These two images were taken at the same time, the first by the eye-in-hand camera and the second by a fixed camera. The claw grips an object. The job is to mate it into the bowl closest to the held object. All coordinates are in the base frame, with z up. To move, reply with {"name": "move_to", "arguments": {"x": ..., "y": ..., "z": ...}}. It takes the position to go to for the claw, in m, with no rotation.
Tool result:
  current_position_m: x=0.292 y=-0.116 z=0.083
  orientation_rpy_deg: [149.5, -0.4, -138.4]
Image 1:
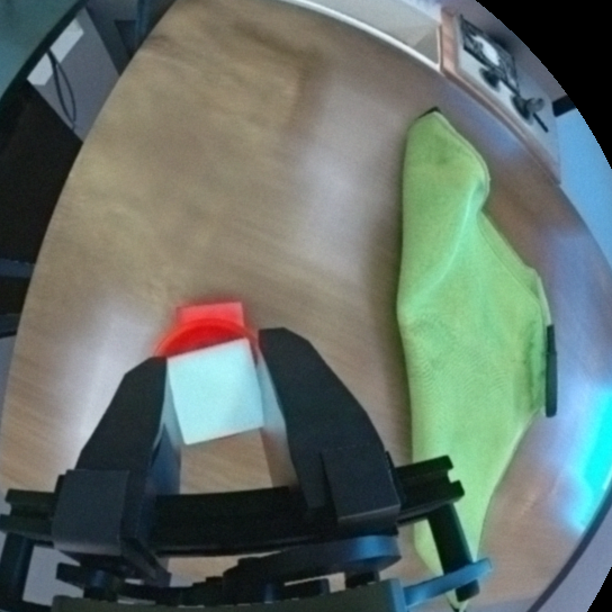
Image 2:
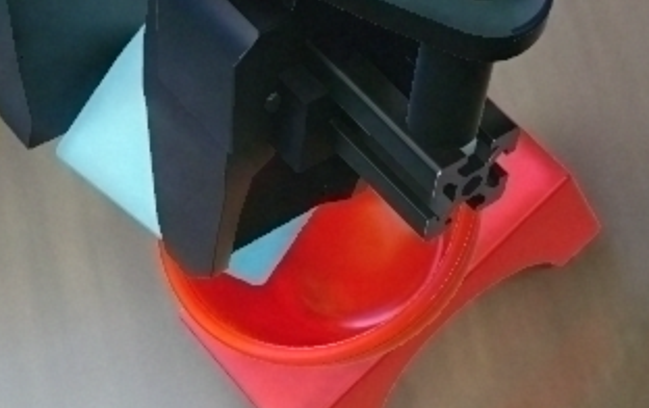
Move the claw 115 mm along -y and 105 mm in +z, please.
{"name": "move_to", "arguments": {"x": 0.292, "y": -0.231, "z": 0.188}}
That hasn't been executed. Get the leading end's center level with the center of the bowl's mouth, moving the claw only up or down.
{"name": "move_to", "arguments": {"x": 0.292, "y": -0.116, "z": 0.070}}
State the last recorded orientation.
[149.5, -0.4, -138.4]
